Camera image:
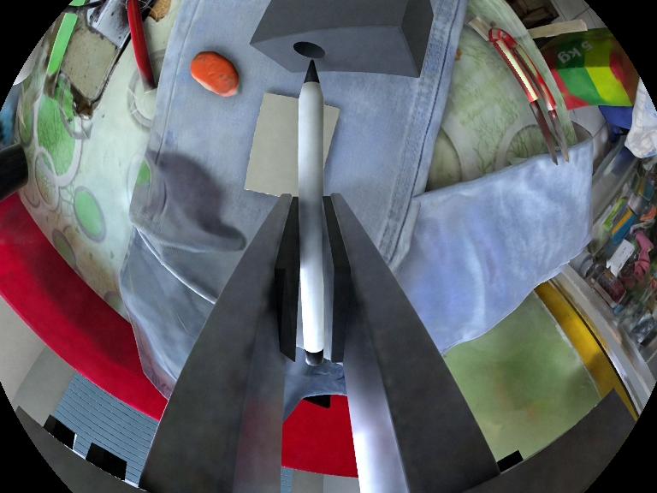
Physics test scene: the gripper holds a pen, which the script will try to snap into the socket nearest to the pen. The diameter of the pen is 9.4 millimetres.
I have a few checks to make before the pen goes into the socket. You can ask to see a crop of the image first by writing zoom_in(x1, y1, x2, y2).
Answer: zoom_in(270, 40, 370, 140)
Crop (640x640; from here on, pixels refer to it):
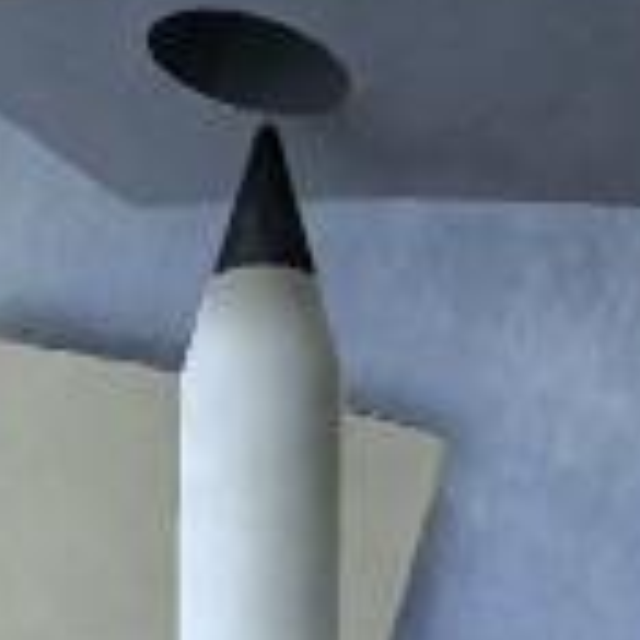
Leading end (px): (267, 119)
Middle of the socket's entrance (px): (248, 64)
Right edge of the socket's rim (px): (349, 96)
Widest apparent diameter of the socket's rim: 210 px
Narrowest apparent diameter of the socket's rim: 93 px
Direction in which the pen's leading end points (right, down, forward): [0.00, -0.96, -0.28]
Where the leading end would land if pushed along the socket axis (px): (275, 99)
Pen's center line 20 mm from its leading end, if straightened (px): (169, 393)

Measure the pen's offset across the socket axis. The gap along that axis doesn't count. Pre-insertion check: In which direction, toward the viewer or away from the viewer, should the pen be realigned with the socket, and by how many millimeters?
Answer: Toward the viewer, 3.6 mm

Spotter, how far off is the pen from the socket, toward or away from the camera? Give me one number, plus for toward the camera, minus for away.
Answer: -3.6 mm

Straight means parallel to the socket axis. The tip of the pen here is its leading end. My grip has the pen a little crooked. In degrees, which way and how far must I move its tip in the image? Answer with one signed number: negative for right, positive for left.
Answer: -16°

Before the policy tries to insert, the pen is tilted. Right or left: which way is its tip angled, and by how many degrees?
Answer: Left, 16 degrees
